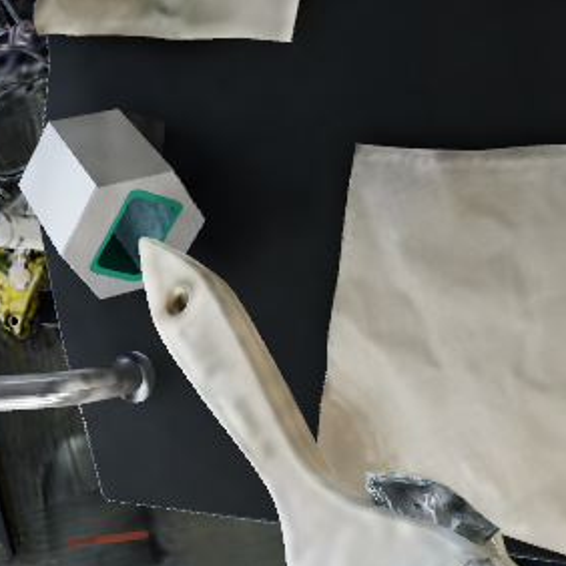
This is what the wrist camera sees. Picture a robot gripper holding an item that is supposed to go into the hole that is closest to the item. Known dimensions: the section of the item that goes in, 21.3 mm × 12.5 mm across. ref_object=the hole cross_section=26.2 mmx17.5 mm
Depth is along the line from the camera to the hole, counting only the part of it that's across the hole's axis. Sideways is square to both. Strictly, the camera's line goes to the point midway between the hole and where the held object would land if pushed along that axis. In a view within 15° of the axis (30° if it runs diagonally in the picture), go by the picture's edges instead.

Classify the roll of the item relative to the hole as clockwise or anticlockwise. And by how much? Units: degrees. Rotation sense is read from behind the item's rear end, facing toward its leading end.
clockwise, 10°
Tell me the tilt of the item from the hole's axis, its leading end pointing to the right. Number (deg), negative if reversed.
+3
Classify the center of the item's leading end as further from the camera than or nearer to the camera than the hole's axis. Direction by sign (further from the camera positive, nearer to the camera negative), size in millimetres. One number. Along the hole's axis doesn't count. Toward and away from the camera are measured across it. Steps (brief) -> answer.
Leading end at (153, 244), hole at (136, 237)
Gap along the axis ≈ 12.1 mm
Pushed straight in, it lands at (137, 223)
Its miss has a component of 10.2 px nearer to the camera
Scale that way ≈ 2.45 px/mm
Offset = 10.2 / 2.45 = 4.2 mm
Answer: -4.2
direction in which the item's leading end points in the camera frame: [-0.38, -0.61, 0.69]
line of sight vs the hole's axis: 41°
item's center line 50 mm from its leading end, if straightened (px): (234, 350)
